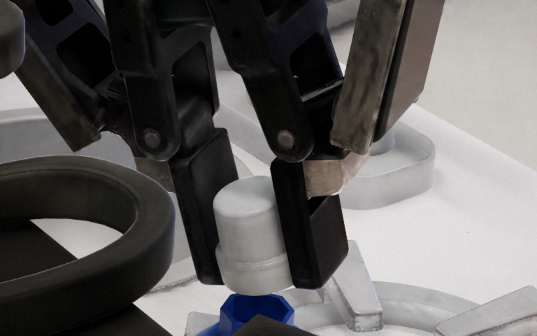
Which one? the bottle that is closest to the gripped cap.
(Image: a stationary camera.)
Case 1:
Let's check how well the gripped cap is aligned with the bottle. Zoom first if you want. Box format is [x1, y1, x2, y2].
[170, 86, 420, 336]
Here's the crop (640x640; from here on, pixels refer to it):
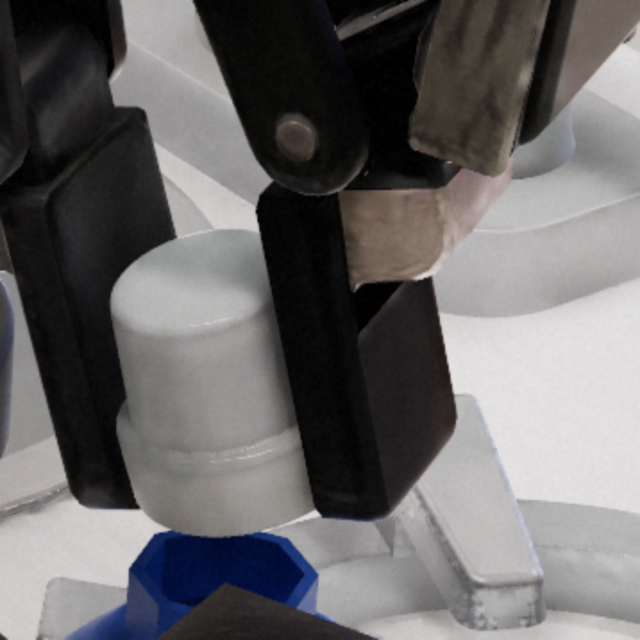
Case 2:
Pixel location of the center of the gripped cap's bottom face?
(252, 467)
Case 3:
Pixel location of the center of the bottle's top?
(223, 570)
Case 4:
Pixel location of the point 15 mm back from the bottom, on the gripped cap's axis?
(220, 347)
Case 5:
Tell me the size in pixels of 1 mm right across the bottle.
9.6
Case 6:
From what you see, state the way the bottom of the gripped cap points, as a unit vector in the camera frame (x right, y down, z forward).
[0.22, 0.84, 0.50]
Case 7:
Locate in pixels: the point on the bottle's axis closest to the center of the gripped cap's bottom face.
(230, 464)
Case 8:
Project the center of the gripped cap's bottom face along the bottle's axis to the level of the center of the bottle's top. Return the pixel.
(244, 573)
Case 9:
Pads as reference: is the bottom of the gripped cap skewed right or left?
left
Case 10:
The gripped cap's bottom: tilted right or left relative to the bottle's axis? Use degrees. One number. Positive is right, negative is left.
16
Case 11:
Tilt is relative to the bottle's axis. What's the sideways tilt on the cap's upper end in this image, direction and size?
Left, 16°
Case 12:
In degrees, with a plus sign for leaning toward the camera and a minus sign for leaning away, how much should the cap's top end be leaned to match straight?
-4°
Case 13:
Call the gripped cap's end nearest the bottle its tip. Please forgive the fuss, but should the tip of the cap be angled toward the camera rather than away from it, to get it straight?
Yes
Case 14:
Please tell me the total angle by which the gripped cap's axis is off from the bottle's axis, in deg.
16
